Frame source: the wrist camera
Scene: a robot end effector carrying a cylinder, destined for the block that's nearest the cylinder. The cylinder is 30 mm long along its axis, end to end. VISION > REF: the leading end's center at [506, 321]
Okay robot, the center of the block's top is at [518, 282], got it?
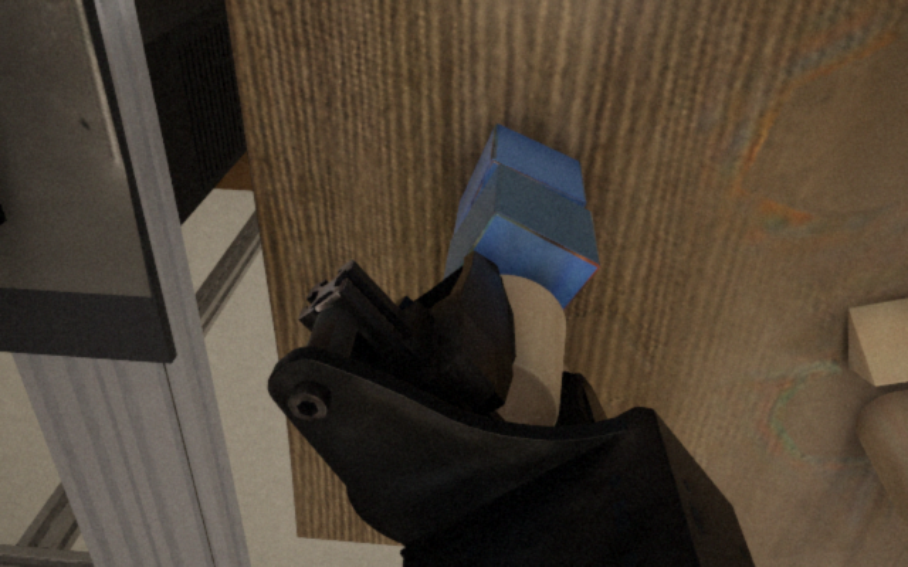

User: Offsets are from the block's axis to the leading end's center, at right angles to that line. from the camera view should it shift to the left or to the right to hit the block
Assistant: to the right
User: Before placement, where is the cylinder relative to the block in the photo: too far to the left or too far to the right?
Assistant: It's too far to the left.
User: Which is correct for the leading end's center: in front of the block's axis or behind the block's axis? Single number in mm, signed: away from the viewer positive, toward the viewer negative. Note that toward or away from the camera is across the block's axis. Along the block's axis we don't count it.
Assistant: +8.5
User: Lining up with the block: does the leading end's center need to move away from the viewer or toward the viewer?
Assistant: Toward
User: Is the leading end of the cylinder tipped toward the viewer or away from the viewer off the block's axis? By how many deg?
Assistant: Toward, 3.9°
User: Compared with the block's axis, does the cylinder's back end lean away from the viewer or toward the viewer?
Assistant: Away
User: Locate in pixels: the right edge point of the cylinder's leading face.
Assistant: [566, 327]
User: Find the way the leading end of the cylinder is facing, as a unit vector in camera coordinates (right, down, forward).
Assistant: [0.17, -0.58, 0.79]
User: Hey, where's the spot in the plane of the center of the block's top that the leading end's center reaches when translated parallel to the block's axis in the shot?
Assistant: [507, 310]
